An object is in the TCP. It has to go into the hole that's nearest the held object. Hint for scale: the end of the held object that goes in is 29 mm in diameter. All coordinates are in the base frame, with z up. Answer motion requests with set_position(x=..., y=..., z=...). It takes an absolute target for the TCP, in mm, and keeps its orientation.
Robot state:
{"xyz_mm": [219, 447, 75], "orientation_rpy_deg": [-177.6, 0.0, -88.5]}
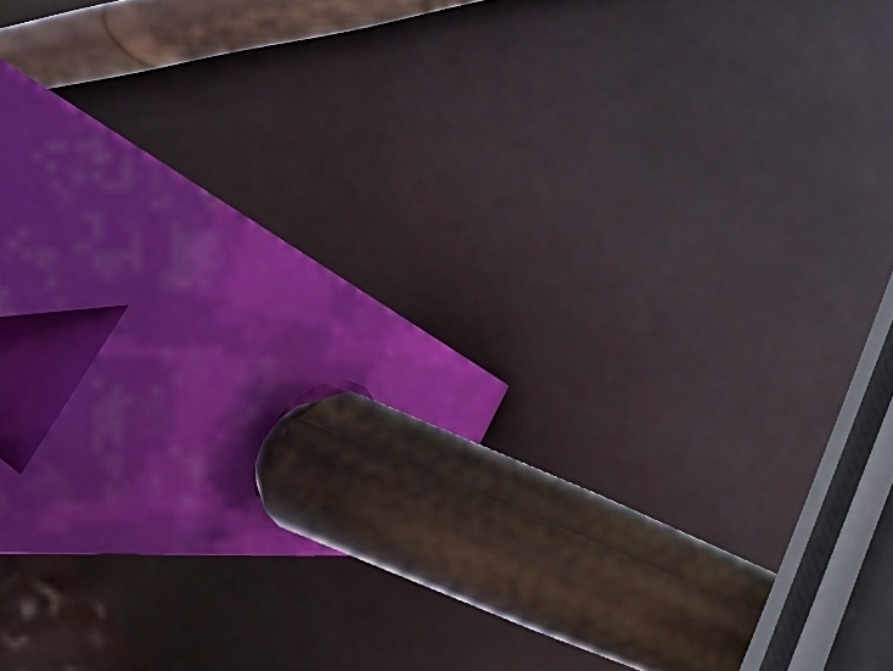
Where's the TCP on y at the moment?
447
